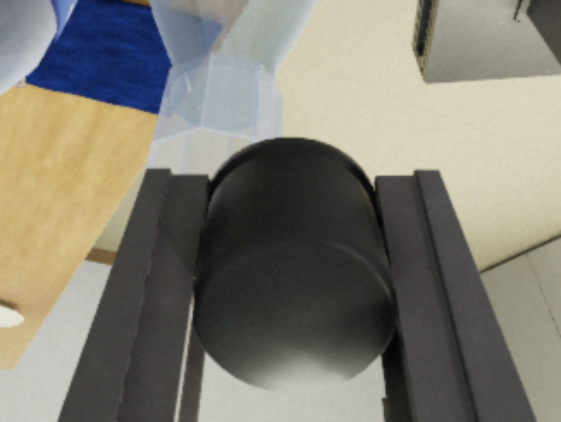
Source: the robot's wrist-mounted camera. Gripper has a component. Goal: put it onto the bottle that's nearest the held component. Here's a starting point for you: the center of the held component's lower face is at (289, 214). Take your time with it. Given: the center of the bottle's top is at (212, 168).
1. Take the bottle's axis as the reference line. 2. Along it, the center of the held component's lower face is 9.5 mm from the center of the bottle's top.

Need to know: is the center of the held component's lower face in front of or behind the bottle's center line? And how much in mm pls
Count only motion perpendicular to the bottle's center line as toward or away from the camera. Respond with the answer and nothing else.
Behind, 1.7 mm
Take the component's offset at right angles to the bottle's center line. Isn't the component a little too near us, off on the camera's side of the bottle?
No
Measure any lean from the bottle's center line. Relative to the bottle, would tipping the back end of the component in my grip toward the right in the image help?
Yes
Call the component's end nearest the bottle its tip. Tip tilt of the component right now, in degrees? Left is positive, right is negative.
-2°
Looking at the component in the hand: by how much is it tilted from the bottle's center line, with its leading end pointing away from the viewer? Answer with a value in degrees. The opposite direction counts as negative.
+25
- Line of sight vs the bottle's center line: 59°
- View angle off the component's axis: 39°
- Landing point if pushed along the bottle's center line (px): (288, 174)
